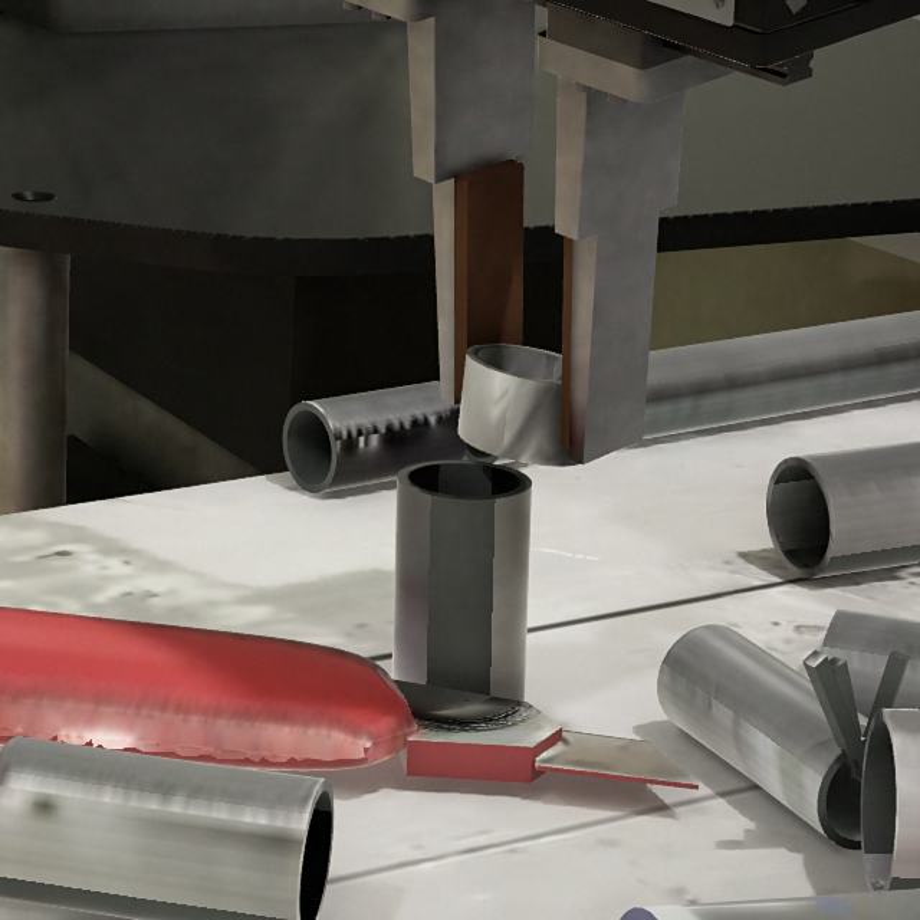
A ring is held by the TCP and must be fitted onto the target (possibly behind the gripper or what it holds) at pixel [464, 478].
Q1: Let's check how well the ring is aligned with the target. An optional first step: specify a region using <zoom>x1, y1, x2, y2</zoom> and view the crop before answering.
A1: <zoom>360, 240, 750, 630</zoom>
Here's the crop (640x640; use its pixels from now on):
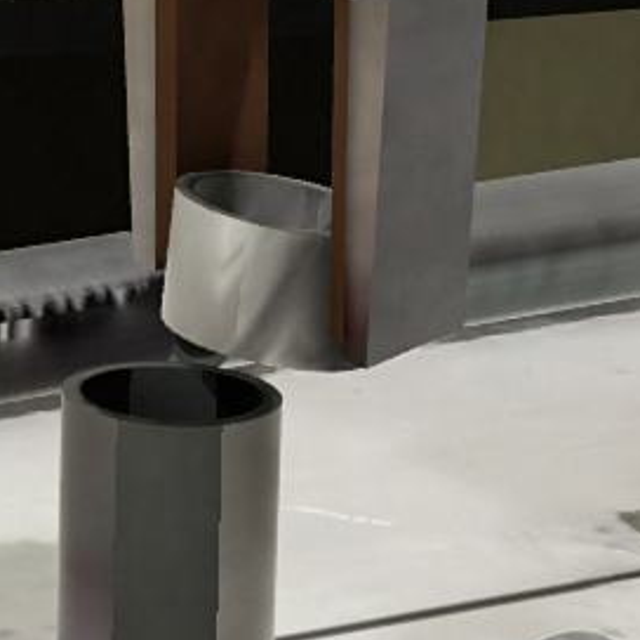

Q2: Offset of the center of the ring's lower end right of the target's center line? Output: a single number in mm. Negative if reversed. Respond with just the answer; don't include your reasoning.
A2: +10.6

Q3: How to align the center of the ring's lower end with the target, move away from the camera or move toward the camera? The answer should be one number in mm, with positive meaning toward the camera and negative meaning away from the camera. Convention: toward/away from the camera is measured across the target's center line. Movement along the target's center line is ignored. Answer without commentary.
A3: +7.6

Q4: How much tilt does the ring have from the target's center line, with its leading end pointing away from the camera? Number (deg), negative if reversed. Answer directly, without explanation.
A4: +1

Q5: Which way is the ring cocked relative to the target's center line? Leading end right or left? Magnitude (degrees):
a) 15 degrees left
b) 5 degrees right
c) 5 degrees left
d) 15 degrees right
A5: c

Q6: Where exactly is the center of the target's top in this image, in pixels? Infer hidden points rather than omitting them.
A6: (172, 392)

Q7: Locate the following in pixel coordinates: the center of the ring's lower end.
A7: (265, 339)

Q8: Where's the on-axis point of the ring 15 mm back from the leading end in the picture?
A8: (284, 217)

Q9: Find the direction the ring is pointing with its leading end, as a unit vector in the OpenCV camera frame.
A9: [-0.14, 0.94, 0.30]

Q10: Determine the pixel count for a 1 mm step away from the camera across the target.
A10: 2.5

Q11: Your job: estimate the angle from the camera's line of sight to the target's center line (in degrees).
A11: 73 degrees

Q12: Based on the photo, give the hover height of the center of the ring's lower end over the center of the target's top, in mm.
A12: 4.7 mm

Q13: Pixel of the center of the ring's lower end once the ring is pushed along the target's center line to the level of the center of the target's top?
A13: (263, 378)
